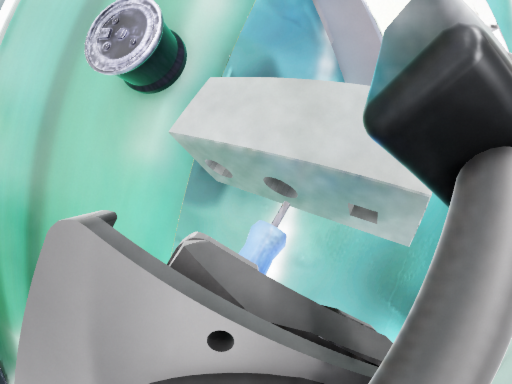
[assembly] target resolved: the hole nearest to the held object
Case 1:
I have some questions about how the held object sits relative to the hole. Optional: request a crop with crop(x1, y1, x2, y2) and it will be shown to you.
crop(220, 140, 370, 290)
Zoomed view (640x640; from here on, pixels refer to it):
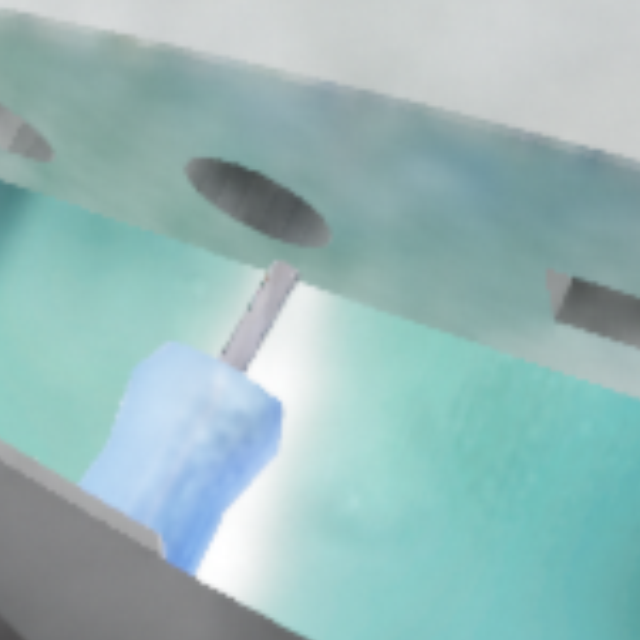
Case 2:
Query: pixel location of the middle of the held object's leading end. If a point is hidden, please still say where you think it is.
[287, 268]
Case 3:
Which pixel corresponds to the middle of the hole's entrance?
[257, 203]
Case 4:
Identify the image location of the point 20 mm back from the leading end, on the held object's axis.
[209, 405]
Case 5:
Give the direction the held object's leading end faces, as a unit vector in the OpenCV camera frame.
[0.50, -0.83, 0.25]
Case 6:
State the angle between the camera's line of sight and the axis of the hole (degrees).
71
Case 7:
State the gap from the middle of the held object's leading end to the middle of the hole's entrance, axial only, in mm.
6.4
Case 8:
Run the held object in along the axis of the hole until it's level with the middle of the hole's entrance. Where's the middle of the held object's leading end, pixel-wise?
[308, 226]
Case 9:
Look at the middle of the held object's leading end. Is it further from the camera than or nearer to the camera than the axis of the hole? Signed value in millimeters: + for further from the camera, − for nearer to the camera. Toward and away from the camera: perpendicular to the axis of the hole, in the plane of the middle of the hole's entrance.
-1.6
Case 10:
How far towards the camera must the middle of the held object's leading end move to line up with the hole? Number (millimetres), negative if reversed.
-1.6
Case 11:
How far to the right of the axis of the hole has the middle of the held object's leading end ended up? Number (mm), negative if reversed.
+7.2
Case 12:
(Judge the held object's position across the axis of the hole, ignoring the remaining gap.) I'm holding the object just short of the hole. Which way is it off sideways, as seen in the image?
Right.
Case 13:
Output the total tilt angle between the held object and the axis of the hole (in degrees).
3
